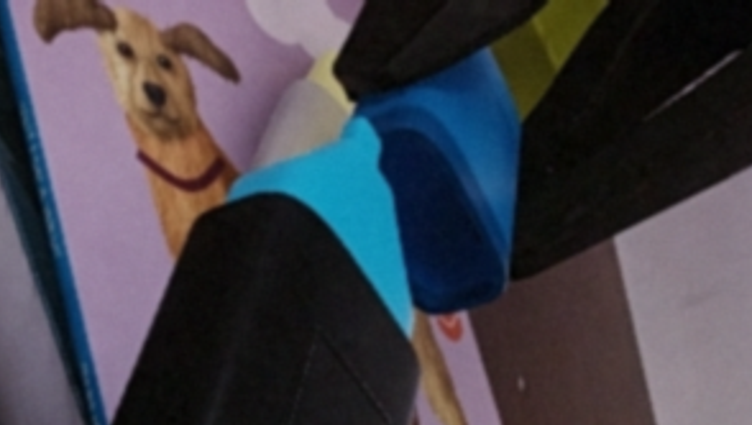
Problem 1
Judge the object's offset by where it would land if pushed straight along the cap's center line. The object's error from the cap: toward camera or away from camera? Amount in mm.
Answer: Toward camera, 14.2 mm.
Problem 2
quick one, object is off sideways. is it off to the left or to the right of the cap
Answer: to the left
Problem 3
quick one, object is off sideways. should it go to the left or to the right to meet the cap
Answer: to the right
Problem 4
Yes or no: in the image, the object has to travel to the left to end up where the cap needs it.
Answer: No
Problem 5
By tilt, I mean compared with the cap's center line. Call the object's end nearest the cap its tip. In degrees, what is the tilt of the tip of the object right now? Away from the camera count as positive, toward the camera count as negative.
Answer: -5.5°
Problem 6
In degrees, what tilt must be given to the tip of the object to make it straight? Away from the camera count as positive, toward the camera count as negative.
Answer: +5.5°
